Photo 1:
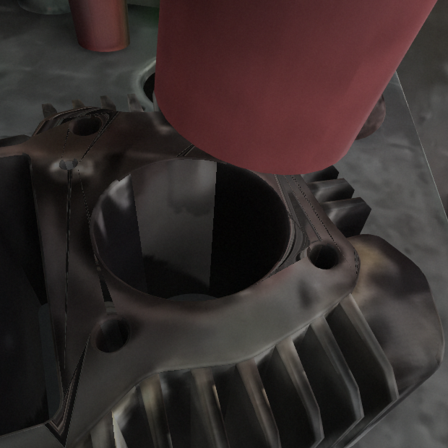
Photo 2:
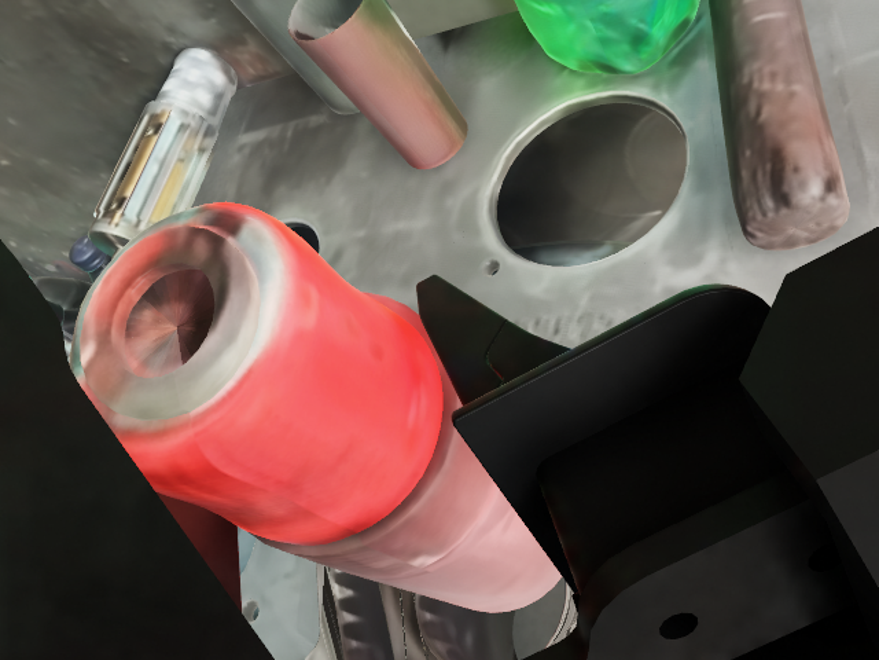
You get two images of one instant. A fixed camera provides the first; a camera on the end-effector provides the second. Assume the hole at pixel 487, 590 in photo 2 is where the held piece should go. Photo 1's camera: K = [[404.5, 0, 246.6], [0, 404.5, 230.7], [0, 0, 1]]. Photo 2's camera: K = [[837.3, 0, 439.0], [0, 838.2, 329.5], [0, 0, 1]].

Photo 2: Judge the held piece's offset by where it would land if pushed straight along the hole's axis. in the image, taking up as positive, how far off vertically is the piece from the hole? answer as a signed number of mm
+17.3 mm

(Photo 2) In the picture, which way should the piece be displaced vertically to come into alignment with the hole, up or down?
Down

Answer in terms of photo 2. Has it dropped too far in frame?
No

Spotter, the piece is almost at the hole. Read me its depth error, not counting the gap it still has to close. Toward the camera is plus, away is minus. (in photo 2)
+6.9 mm

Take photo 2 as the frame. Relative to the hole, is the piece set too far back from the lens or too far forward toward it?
Too far forward toward the lens, 6.9 mm.

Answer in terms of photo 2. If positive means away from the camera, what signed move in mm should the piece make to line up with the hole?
+6.9 mm

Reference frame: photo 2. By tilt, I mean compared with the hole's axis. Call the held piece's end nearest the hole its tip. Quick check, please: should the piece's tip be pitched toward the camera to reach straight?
Yes
